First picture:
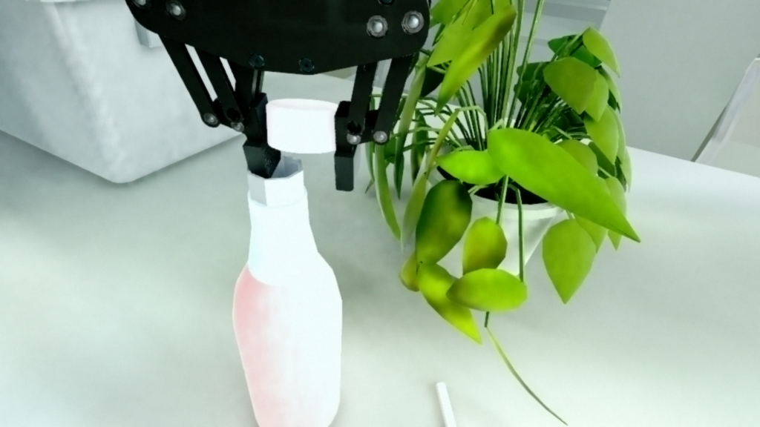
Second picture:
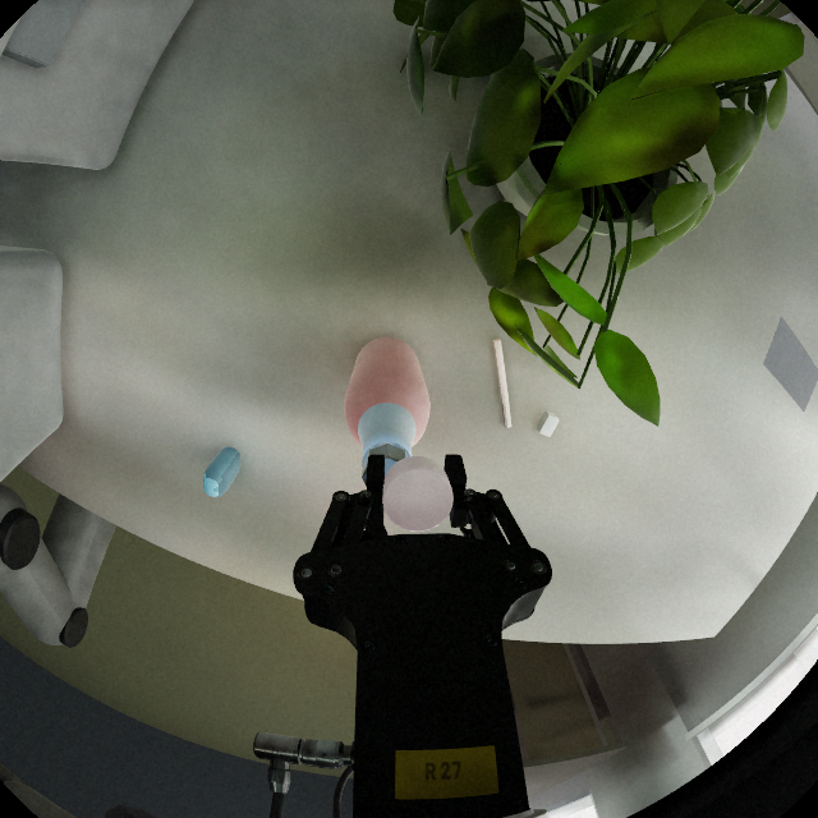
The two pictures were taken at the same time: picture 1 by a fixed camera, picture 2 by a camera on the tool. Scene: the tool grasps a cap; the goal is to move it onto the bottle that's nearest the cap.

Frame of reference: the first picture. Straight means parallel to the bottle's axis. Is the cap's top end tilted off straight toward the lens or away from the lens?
Away from the lens, 10 degrees.
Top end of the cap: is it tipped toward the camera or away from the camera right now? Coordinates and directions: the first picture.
away
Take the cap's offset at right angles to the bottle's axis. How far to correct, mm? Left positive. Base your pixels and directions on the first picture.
13 mm
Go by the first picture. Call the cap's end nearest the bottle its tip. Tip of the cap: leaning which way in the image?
Left
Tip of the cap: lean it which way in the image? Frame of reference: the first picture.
Right
